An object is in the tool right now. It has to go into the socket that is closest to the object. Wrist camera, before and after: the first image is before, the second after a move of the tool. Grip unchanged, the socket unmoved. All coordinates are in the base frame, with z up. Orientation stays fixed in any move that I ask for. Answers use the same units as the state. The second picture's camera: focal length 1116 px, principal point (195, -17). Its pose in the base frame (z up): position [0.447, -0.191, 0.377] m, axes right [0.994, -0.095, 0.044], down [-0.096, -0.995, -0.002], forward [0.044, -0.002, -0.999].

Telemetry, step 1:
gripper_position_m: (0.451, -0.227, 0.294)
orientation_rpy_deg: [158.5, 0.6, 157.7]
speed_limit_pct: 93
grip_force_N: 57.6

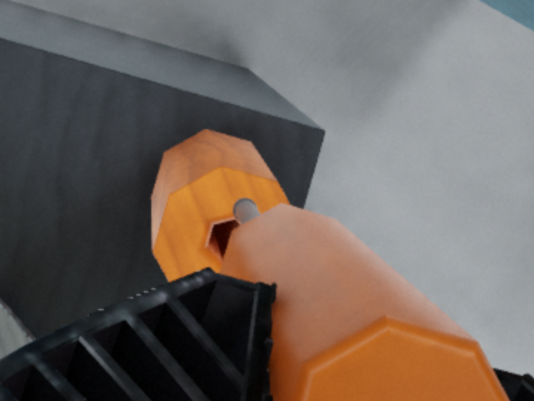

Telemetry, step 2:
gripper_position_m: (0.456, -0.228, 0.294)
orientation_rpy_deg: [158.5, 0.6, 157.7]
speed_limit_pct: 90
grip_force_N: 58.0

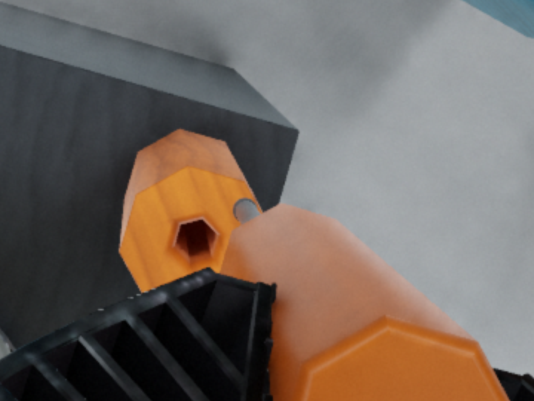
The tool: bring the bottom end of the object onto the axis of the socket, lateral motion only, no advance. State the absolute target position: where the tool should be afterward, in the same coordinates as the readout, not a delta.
(0.449, -0.234, 0.294)
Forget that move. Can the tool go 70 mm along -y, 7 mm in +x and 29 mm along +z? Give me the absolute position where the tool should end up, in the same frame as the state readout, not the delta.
(0.463, -0.298, 0.323)
